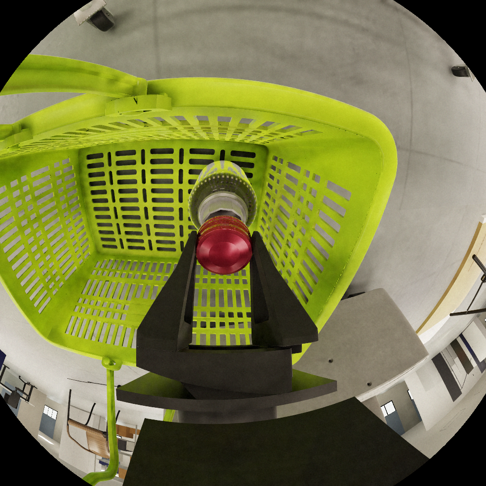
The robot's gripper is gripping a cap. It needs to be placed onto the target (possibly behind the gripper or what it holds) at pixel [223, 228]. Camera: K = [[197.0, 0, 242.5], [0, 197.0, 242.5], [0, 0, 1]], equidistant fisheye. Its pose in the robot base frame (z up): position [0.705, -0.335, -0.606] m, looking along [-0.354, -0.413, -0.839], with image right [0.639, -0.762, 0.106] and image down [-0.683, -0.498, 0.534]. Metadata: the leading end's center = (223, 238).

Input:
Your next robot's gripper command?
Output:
Shift the cap 4.6 mm nearer to the camera. Then slide it straight on.
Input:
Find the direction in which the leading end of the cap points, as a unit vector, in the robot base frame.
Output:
[0.00, 0.00, -1.00]
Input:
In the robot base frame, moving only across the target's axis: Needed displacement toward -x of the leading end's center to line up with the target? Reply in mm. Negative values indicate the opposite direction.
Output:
-3.6
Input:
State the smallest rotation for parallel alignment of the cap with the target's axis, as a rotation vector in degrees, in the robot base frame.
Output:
[0, 0, 0]
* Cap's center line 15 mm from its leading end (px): (224, 250)
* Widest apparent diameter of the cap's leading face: 53 px
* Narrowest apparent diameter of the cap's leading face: 45 px
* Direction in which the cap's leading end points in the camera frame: [-0.11, -0.54, 0.84]
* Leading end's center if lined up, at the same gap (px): (223, 233)
